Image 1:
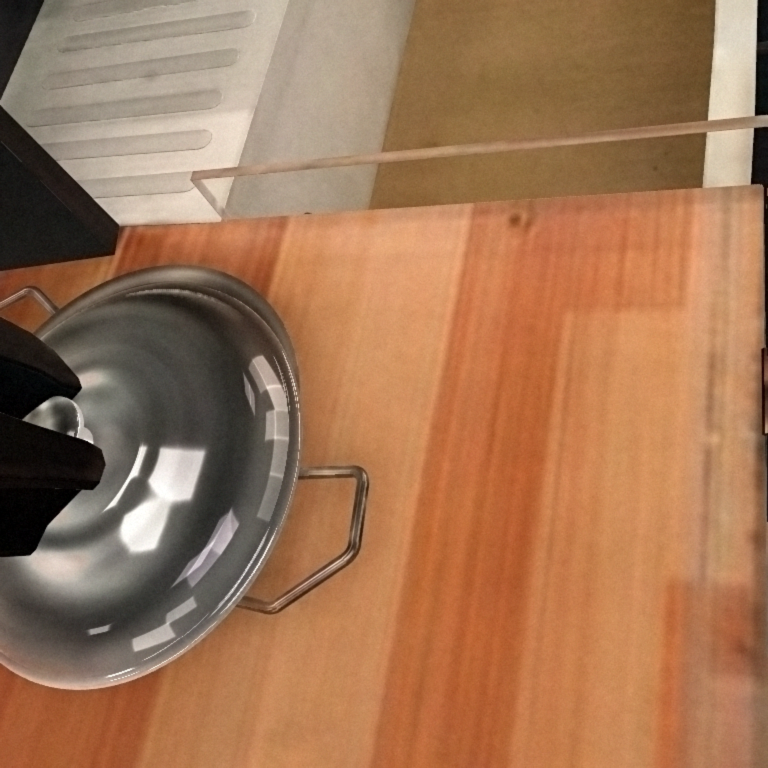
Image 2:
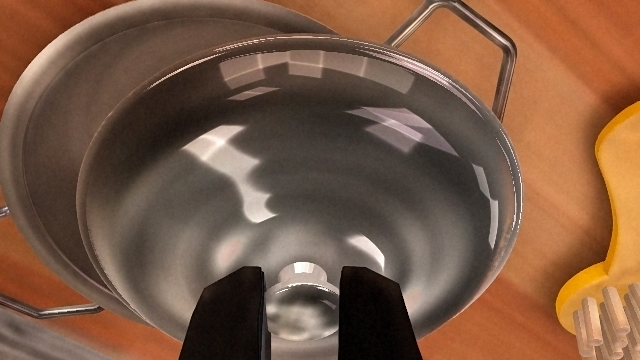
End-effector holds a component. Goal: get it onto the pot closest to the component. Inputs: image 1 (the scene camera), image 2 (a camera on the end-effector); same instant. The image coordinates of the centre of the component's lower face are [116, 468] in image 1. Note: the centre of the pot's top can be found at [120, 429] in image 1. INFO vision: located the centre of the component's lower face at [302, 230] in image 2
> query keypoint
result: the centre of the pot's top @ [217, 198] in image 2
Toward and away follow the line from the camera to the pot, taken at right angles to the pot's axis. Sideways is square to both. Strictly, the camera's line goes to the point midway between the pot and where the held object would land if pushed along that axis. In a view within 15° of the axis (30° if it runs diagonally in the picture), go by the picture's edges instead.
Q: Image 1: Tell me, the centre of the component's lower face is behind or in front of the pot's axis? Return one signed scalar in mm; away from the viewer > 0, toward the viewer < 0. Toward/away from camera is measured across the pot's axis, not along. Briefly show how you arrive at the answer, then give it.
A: Image 1: leading end at [116, 468], pot at [120, 429]
Image 2: leading end at [302, 230], pot at [217, 198]
Let g be the gap along the axis, d the offset away from image 1's camera, and s the offset downward in image 1
s ≈ 8.2 mm
In image 1 it looks -4.2 mm out along the axis: 0.68 g + 0.73 d - 0.02 s = -4.2
In image 2 it looks 18.7 mm across the axis (right is positive): -0.77 d + 0.64 s = 18.7
Solving: g = 12.8 mm, d = -17.5 mm
Answer: -17.5
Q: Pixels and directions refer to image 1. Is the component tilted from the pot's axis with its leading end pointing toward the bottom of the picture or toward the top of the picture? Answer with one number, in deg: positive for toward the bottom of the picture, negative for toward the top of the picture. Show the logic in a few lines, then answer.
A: Leading end at [116, 468]
10 mm back along its center line: [86, 454]
If it were straight, that would be at [88, 452]
The difference has a component of 2.7 px toward the bottom of the picture
At about 4.9 px/mm, that's 2.7 / 4.9 = 0.6 mm
Its back end leans asin(0.6 / 10) = 3° that way, so its leading end points toward the top of the picture
Answer: -3
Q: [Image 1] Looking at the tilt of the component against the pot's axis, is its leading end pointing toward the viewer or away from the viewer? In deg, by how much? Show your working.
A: Leading end at [116, 468]
10 mm back along its center line: [86, 454]
If it were straight, that would be at [88, 452]
The difference has a component of 0.8 px away from the viewer
At about 3.53 px/mm, that's 0.8 / 3.53 = 0.2 mm
Its back end leans asin(0.2 / 10) = 1° that way, so its leading end points toward the viewer
Answer: Toward, 1 degree
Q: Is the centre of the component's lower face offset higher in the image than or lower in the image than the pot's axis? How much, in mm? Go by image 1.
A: Lower, 8.2 mm
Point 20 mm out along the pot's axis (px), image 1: [68, 395]
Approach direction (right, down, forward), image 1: [0.33, 0.42, 0.84]
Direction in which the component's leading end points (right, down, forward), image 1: [0.37, 0.39, 0.84]
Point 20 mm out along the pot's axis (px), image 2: [207, 259]
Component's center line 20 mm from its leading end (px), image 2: [304, 304]
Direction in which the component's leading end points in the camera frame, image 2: [-0.04, -0.64, 0.77]
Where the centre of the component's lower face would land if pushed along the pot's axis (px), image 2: [302, 193]
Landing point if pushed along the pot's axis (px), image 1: [148, 487]
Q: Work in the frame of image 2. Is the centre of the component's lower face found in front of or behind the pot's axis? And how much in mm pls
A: In front, 2.9 mm
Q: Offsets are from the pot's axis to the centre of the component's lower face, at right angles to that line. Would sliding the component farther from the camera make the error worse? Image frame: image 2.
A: No
